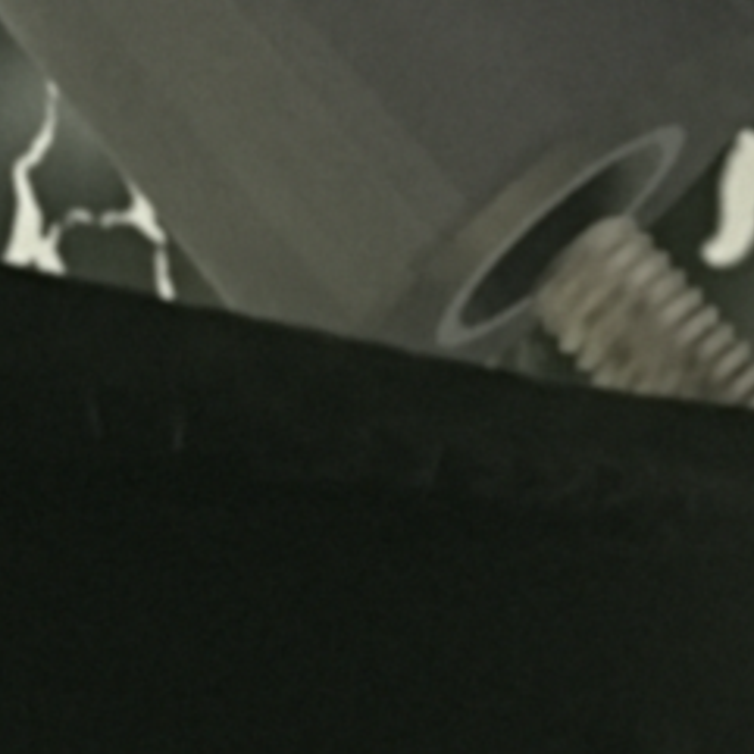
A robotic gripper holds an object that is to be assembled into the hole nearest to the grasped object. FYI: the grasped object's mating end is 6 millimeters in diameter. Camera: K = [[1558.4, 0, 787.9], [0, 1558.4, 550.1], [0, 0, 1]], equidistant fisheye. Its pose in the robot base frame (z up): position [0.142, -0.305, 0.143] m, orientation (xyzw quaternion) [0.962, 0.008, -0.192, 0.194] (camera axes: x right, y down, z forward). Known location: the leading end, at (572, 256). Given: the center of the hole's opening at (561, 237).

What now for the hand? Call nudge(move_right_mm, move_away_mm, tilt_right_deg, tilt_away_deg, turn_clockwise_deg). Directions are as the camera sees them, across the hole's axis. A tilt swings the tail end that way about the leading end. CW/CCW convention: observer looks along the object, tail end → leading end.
nudge(0.2, 1.5, -1, -1, 0)

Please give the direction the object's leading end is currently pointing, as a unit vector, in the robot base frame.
[-0.67, 0.74, 0.02]

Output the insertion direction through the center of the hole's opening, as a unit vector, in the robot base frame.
[-0.67, 0.75, 0.00]

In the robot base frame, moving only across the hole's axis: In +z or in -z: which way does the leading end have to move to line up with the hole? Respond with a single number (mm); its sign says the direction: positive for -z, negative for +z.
1
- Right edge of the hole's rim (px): (665, 147)
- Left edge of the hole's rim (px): (458, 329)
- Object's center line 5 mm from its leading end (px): (652, 343)
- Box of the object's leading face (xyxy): [519, 207, 626, 304]
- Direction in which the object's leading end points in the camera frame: [-0.67, -0.74, -0.05]
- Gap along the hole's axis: 1 mm
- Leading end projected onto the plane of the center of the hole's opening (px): (553, 235)
